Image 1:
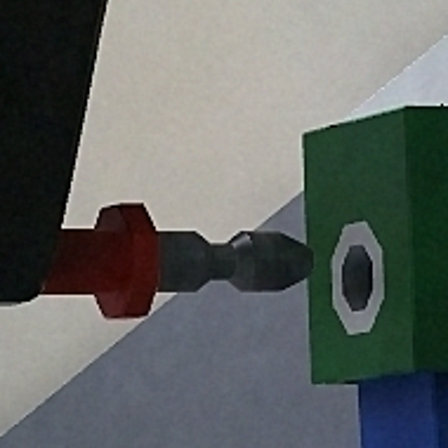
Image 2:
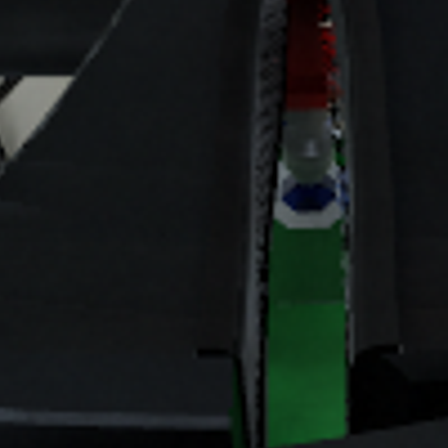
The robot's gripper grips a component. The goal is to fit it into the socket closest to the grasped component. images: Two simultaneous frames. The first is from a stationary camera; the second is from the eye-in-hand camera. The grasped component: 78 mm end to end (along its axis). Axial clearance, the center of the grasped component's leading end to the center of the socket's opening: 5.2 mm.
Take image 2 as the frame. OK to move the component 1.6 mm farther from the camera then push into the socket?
Yes. It's already straight, so go ahead.
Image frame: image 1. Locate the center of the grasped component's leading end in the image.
[309, 261]
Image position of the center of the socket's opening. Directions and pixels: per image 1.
[358, 277]
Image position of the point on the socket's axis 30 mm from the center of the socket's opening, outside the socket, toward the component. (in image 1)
[81, 275]
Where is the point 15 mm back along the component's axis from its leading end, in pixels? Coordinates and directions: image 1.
[171, 261]
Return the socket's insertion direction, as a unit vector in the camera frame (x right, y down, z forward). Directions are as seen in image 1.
[0.91, 0.03, 0.42]
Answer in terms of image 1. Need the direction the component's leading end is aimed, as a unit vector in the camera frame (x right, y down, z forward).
[0.91, 0.02, 0.41]
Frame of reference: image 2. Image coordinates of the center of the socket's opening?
[308, 190]
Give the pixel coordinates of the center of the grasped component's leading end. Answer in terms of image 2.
[309, 175]
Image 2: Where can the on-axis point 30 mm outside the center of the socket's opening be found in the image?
[298, 22]
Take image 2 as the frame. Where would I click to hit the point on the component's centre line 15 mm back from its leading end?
[306, 92]
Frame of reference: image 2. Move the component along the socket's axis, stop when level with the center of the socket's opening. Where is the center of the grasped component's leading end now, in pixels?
[310, 201]
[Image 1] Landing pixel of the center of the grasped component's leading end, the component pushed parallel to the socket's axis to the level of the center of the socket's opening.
[356, 262]
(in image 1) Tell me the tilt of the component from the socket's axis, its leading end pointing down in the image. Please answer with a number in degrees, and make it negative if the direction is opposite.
-1
